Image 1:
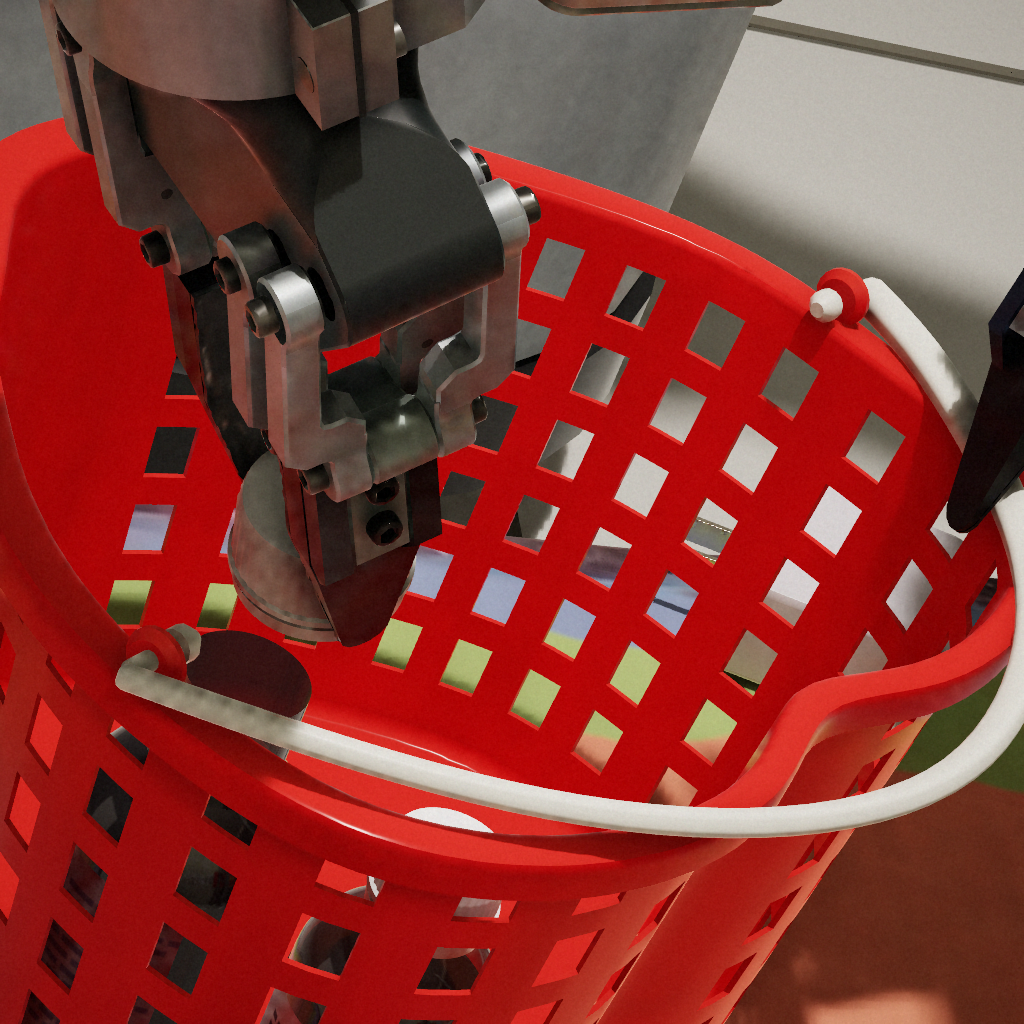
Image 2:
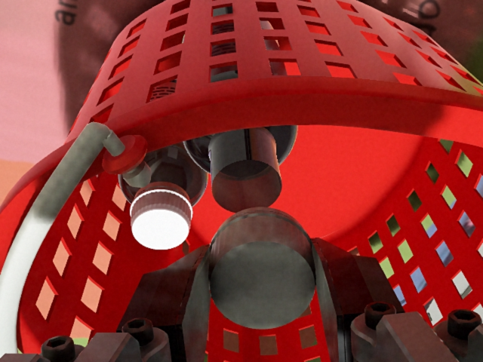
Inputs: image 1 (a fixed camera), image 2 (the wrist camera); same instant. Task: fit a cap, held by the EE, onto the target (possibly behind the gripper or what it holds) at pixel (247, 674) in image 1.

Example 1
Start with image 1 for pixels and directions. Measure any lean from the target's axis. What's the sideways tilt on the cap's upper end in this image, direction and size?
Left, 9°
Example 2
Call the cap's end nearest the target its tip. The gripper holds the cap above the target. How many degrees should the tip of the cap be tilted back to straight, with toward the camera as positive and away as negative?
+13°
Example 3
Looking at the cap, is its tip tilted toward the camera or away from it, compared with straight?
away
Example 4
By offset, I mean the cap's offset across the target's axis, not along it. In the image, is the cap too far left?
No
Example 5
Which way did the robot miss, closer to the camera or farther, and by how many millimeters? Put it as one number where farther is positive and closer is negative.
+7.0 mm
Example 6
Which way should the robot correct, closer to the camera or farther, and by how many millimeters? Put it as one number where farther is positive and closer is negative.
-7.0 mm
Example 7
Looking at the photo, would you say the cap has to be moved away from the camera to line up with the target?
No
